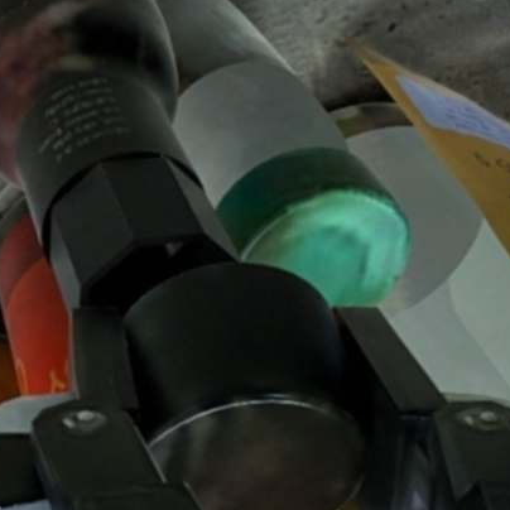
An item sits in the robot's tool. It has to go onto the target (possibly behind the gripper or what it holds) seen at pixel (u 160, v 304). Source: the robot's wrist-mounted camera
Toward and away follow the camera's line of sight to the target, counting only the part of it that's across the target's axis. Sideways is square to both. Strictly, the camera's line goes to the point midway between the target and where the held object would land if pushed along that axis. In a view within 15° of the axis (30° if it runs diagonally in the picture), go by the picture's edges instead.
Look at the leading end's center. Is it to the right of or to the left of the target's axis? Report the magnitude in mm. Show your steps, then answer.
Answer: Leading end at (222, 346), target at (160, 304)
Gap along the axis ≈ 11.0 mm
Pushed straight on, it lands at (200, 301)
Its miss has a component of 37.9 px to the right
Scale that way ≈ 6.32 px/mm
Offset = 37.9 / 6.32 = 6.0 mm
Answer: 6.0 mm right
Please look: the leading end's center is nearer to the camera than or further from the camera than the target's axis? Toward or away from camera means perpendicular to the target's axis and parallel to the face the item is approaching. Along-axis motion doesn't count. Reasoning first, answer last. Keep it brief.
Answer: Leading end at (222, 346), target at (160, 304)
Gap along the axis ≈ 11.0 mm
Pushed straight on, it lands at (200, 301)
Its miss has a component of 13.6 px further from the camera
Scale that way ≈ 4.54 px/mm
Offset = 13.6 / 4.54 = 3.0 mm
Answer: Further
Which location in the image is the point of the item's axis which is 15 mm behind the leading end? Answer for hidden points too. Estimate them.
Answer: (237, 420)
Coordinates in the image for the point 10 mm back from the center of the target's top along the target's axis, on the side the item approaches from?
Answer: (178, 346)
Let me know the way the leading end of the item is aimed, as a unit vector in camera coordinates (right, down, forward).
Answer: [-0.03, -0.70, 0.72]
